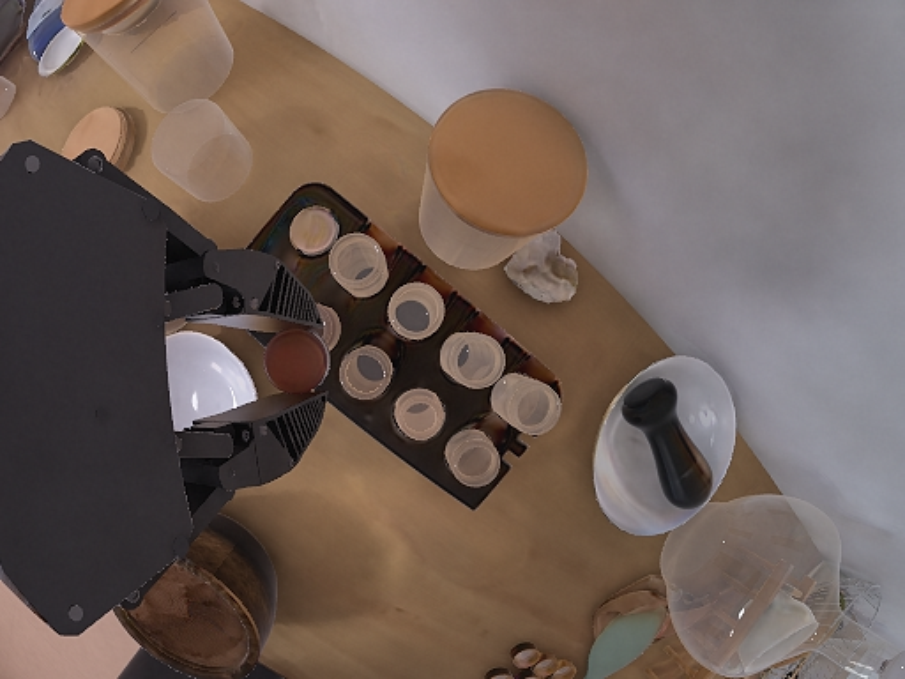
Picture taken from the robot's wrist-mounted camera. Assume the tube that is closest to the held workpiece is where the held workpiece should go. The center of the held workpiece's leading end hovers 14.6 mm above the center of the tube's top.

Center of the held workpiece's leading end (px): (299, 359)
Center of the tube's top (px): (303, 328)
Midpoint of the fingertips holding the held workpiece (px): (300, 361)
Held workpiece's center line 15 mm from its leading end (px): (294, 361)
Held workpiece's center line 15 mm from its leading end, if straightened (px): (290, 362)
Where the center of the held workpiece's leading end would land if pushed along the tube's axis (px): (306, 358)
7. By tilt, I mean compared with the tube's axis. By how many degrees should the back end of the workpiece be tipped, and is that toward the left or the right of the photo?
7°, toward the left.
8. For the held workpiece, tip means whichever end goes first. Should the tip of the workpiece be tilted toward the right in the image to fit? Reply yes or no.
yes
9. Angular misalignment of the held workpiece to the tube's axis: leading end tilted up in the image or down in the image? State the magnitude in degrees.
Down, 1 degree
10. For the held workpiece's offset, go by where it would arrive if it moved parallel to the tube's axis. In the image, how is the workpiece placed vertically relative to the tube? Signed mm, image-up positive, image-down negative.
-15 mm
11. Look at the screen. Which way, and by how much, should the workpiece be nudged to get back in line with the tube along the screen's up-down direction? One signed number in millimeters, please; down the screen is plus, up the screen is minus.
-15 mm
